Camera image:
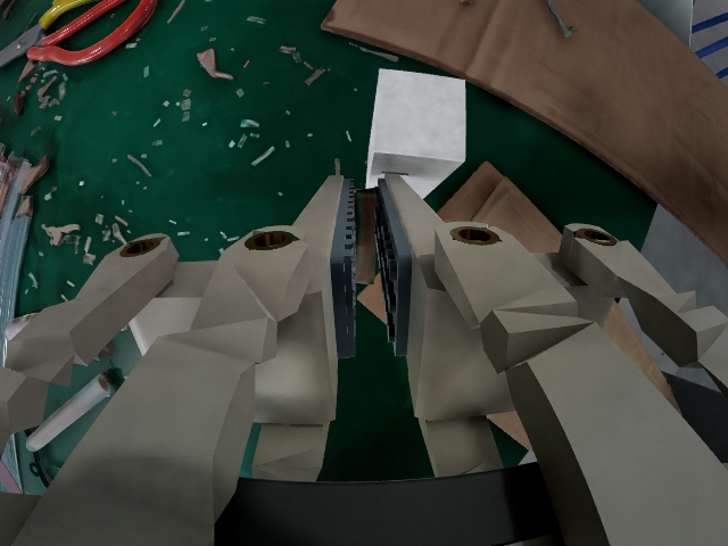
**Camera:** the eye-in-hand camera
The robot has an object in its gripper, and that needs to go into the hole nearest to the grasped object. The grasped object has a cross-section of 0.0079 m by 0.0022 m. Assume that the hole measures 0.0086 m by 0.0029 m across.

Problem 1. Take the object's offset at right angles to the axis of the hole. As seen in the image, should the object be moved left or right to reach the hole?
Right

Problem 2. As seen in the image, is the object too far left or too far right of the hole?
Too far left

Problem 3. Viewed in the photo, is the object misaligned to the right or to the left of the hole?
Left

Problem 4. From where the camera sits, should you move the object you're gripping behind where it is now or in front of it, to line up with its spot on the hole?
Behind

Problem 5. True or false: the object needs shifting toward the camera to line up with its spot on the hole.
False

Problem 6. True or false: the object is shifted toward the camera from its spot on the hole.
True
